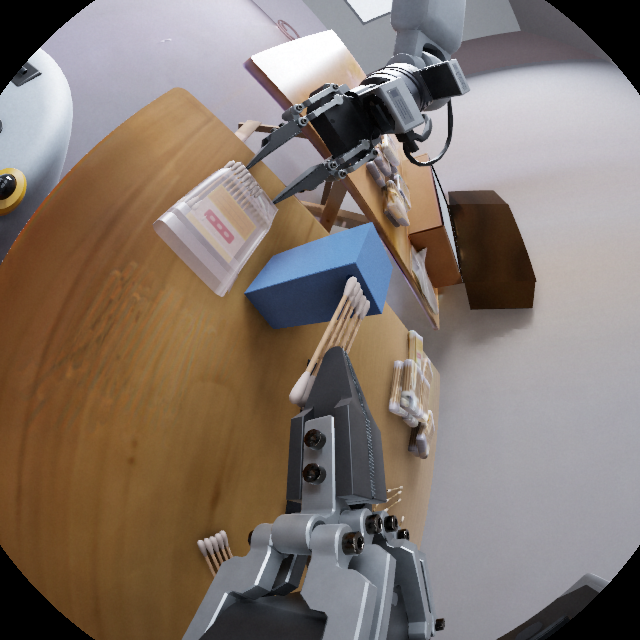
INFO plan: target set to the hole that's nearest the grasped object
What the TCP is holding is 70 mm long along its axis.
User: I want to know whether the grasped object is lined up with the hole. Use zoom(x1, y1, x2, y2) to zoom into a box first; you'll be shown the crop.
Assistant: zoom(300, 260, 410, 370)
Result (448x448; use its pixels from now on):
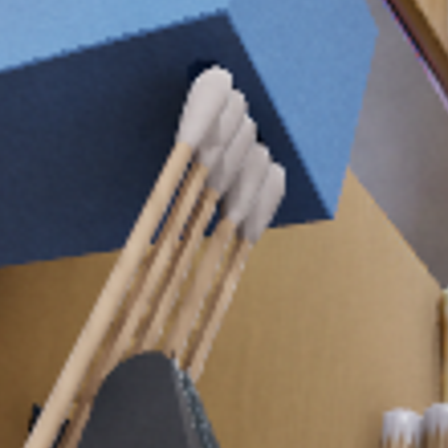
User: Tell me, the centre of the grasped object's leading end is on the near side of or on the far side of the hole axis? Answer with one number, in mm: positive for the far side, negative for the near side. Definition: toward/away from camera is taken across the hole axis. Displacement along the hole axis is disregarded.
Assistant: -3.5
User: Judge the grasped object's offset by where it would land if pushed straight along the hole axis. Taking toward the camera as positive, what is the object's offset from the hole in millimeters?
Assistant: 3.5 mm
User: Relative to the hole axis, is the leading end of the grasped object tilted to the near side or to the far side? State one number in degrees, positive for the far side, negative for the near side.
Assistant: -3
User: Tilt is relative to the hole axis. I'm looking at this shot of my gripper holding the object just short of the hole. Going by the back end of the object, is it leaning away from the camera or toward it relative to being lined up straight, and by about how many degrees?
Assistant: Away from the camera, 3°
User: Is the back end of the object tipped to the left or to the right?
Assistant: left
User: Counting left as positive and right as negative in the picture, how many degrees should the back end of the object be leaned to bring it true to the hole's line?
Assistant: -3°
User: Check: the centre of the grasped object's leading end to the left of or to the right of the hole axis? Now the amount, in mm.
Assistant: Right, 1.8 mm
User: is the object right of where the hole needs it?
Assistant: yes
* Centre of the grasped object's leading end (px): [247, 121]
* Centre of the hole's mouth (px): [231, 125]
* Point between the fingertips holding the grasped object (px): [144, 345]
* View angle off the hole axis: 43°
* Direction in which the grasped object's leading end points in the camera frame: [0.39, -0.73, 0.57]
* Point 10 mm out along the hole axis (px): [212, 176]
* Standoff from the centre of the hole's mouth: 2.1 mm
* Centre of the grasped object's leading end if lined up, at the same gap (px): [227, 135]
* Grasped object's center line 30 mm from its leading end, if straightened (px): [185, 299]
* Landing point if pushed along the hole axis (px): [251, 110]
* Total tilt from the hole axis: 5°
